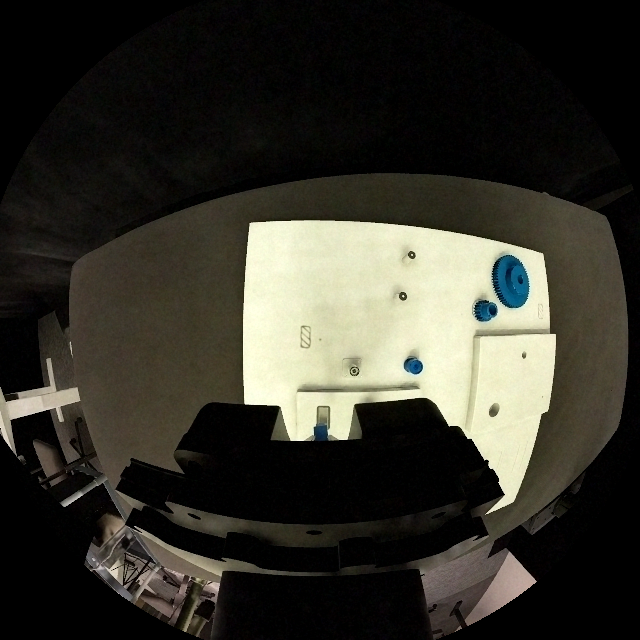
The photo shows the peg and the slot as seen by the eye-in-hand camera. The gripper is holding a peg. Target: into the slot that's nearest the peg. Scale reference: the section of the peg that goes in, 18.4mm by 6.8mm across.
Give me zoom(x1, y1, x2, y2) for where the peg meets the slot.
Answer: zoom(280, 380, 380, 480)
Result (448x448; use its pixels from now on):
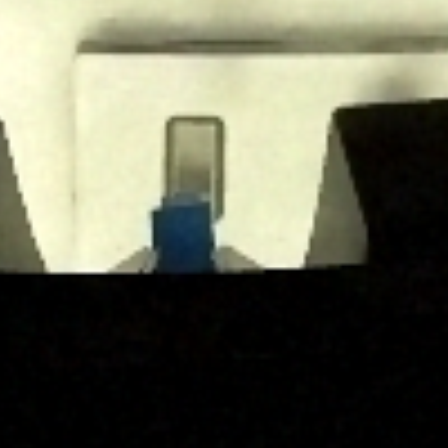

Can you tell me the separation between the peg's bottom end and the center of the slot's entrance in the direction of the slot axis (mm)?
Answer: 34

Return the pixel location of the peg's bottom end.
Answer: x=186, y=242

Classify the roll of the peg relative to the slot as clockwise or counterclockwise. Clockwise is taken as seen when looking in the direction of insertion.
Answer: Counterclockwise

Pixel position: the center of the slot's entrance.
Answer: x=194, y=170

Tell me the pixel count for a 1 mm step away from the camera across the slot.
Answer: 4.5

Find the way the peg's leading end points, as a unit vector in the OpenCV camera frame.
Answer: [-0.01, 0.10, 0.99]

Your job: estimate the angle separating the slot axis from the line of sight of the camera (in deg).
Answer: 22

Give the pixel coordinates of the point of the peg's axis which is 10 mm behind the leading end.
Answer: x=188, y=264

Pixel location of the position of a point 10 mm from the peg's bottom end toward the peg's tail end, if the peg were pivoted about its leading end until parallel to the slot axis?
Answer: x=187, y=267

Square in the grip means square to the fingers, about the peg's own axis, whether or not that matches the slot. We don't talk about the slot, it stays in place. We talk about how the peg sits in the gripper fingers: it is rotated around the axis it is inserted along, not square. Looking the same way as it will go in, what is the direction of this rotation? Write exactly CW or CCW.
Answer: CCW

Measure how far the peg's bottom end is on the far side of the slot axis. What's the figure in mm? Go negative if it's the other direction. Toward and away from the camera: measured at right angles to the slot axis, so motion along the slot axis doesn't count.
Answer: 0

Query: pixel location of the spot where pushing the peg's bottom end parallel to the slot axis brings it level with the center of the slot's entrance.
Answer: x=186, y=169

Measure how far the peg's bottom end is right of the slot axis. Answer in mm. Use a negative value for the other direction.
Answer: -2

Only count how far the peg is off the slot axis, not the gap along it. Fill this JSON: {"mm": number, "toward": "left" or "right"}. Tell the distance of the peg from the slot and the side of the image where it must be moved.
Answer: {"mm": 2, "toward": "right"}

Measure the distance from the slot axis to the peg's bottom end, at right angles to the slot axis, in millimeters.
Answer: 2
